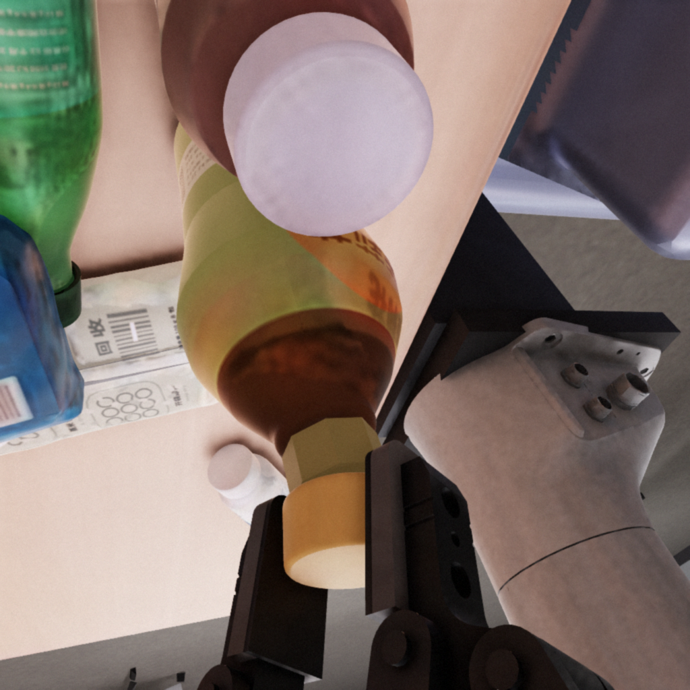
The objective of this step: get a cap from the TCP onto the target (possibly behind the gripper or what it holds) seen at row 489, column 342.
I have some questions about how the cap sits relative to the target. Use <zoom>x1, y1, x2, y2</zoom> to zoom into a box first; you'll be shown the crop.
<zoom>250, 440, 440, 630</zoom>
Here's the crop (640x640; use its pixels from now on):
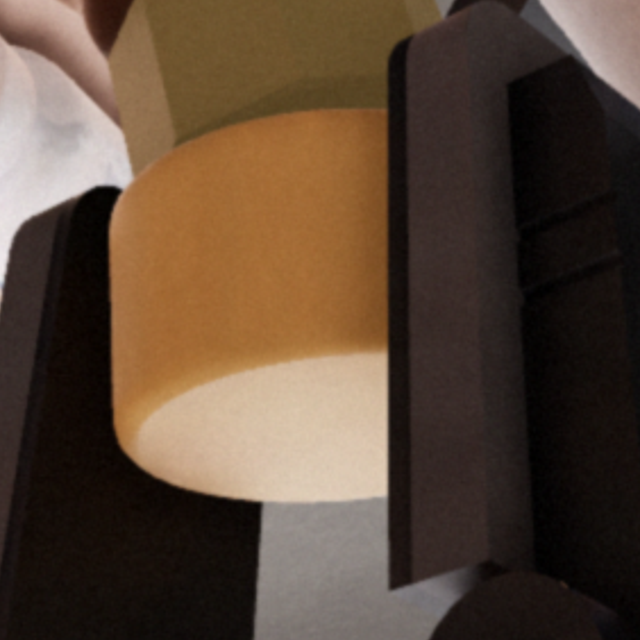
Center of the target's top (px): [311, 165]
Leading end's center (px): [324, 204]
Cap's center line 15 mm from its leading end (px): [340, 414]
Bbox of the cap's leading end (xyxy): [109, 100, 536, 292]
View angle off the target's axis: 63.6°
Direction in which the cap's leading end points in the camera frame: [-0.07, -0.75, 0.66]
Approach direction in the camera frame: [-0.26, -0.72, 0.65]
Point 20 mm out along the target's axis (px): [389, 430]
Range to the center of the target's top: 14.1 cm
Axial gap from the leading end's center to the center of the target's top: 3.4 mm
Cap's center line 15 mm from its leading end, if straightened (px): [383, 405]
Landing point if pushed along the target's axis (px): [312, 162]

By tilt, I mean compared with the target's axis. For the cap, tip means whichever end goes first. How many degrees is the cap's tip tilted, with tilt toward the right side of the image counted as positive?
11.3°

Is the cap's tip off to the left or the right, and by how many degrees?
The right, 11.3°

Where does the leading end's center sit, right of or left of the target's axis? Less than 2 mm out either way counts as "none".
none

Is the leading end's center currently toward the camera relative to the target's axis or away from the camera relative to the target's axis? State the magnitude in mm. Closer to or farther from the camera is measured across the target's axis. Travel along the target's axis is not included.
Toward, 0.3 mm

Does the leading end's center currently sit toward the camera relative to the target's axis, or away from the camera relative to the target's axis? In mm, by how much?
Toward, 0.3 mm
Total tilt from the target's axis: 11.3°
